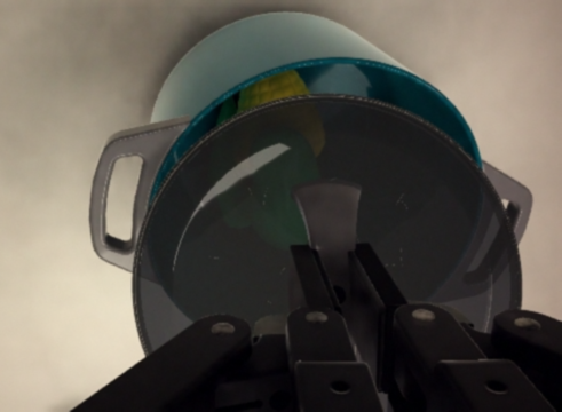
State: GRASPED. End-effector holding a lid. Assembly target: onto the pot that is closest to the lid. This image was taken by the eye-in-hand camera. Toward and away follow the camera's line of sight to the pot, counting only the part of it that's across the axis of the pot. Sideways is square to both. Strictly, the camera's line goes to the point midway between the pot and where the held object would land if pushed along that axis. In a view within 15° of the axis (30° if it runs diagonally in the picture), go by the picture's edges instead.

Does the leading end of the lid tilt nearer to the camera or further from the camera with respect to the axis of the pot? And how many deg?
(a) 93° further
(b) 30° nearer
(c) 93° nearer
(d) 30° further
d

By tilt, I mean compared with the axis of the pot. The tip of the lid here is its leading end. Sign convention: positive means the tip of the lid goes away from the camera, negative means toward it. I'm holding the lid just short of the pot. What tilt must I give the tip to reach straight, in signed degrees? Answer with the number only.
-30

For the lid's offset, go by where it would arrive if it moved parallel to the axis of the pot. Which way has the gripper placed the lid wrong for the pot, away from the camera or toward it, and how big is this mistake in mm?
Away from the camera, 1.1 mm.

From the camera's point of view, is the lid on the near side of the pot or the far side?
The far side.

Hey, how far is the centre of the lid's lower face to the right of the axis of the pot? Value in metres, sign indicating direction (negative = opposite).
-0.0059

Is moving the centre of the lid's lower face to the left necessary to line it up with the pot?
no

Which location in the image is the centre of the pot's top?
(316, 226)

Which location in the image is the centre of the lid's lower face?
(323, 285)

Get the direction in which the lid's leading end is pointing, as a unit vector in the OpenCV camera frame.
[0.04, 0.00, 1.00]

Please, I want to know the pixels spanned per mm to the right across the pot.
3.1

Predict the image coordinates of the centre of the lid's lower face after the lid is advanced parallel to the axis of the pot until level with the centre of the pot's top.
(301, 236)
